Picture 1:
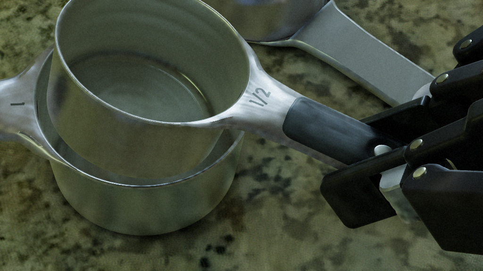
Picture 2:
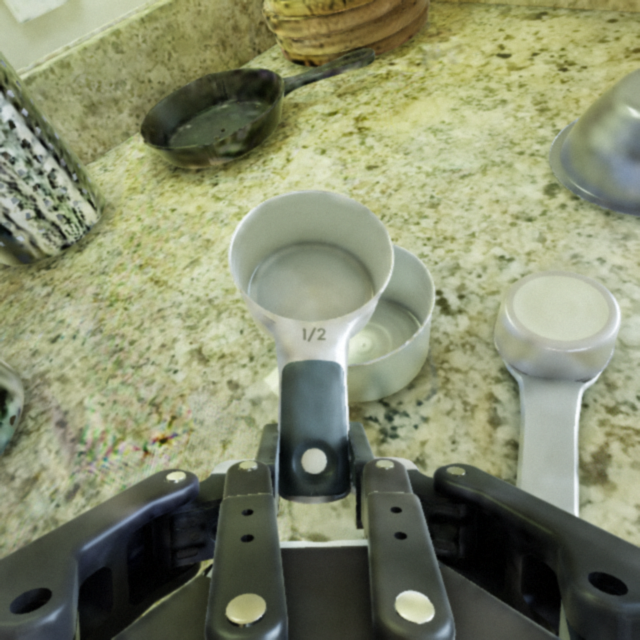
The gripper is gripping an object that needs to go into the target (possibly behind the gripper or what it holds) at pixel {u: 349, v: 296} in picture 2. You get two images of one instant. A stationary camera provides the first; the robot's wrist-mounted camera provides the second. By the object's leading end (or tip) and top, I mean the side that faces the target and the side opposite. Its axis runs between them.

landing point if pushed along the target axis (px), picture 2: [316, 307]
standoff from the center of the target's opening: 11.9 mm
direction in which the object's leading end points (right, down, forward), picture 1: [-0.29, 0.66, 0.69]
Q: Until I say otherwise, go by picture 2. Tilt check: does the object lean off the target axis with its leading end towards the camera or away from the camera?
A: away
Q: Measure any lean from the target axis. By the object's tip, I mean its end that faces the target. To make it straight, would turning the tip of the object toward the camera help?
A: Yes
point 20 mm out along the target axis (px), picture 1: [141, 63]
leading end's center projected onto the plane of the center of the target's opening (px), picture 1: [133, 132]
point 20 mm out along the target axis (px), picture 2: [342, 270]
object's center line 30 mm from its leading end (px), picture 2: [311, 257]
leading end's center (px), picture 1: [132, 114]
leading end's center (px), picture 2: [311, 292]
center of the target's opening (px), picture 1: [142, 93]
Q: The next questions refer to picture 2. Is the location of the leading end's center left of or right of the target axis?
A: left
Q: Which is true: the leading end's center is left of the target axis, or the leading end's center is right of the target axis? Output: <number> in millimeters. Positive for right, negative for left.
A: -18.4
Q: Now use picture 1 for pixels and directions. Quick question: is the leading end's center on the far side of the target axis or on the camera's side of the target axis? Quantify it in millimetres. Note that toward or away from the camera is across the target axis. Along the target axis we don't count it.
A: camera's side, 17.9 mm
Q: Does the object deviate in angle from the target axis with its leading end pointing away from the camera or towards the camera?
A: towards
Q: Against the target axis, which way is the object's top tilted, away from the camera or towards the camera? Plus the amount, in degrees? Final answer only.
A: away, 8.3°
